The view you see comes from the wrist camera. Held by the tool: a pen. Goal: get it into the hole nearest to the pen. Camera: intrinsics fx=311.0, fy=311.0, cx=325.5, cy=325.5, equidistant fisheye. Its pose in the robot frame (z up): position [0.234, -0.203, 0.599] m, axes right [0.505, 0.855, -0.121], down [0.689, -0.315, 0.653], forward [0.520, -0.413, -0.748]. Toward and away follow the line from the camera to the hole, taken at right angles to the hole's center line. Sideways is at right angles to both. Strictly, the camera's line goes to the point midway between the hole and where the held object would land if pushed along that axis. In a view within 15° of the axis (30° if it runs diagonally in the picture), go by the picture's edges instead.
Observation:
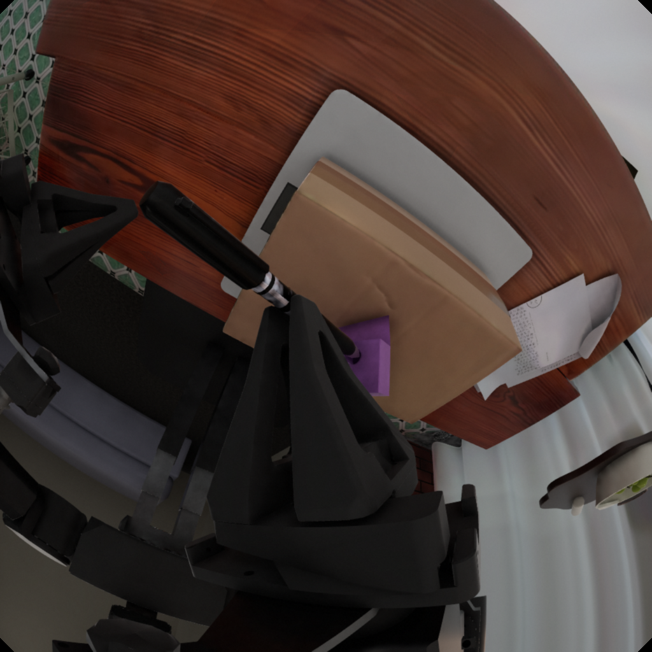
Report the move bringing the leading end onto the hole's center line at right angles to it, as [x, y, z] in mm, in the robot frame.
[-1.0, -4.4, -1.9]
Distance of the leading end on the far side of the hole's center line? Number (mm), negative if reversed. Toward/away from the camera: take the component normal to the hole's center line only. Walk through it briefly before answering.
Leading end at (359, 357), hole at (352, 355)
Gap along the axis ≈ 0.2 mm
Pushed straight in, it lands at (359, 357)
Its miss has a component of 7.0 px nearer to the camera
Scale that way ≈ 1.48 px/mm
Offset = 7.0 / 1.48 = 4.7 mm
Answer: -4.7
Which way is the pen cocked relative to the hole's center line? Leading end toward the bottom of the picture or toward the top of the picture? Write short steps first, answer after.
Leading end at (359, 357)
50 mm back along its center line: (316, 324)
If it were straight, that would be at (313, 331)
The difference has a component of 8.2 px toward the top of the picture
At about 2.2 px/mm, that's 8.2 / 2.2 = 3.7 mm
Its rear end leans asin(3.7 / 50) = 4° that way, so its leading end points toward the bottom of the picture
Answer: down
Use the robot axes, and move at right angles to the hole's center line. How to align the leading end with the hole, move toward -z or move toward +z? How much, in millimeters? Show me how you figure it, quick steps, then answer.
Move toward the bottom of the picture ≈ 1.3 mm, along [0.34, -0.67, 0.66]
Move further from the camera ≈ 4.7 mm, along [-0.31, -0.74, -0.59]
z: 1.3 × 0.66 + 4.7 × -0.59 = -1.9 mm
Answer: -z, 1.9 mm
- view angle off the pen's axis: 29°
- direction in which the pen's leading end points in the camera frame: [0.48, 0.38, 0.79]
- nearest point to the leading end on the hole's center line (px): (352, 355)
